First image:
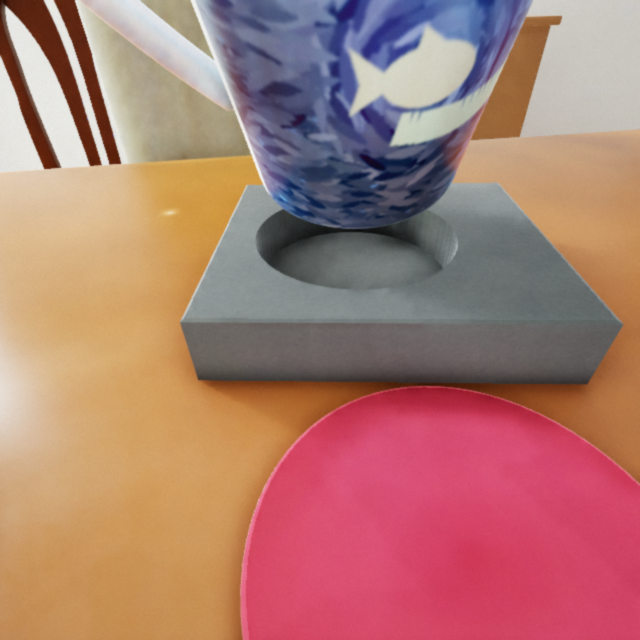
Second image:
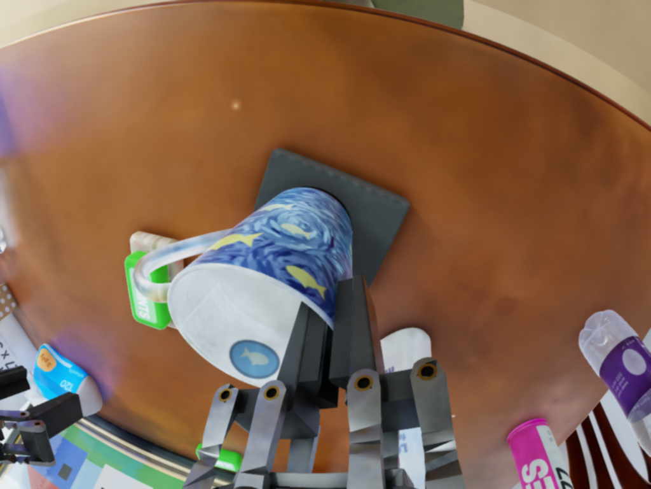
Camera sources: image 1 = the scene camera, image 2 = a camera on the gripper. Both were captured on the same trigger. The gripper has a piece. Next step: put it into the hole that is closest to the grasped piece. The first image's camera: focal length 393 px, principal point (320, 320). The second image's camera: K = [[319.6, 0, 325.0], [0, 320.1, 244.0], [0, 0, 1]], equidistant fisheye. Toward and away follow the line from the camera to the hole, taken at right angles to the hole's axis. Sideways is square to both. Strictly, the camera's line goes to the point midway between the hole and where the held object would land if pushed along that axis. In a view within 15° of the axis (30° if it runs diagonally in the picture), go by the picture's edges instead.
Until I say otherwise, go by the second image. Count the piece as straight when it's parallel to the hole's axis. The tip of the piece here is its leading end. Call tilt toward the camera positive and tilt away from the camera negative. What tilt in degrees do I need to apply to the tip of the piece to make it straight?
-14°
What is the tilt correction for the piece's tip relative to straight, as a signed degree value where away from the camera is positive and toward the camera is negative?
+14°
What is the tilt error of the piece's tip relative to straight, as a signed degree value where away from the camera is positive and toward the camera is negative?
-14°
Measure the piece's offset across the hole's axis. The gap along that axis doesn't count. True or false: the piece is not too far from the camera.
True
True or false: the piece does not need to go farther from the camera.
False
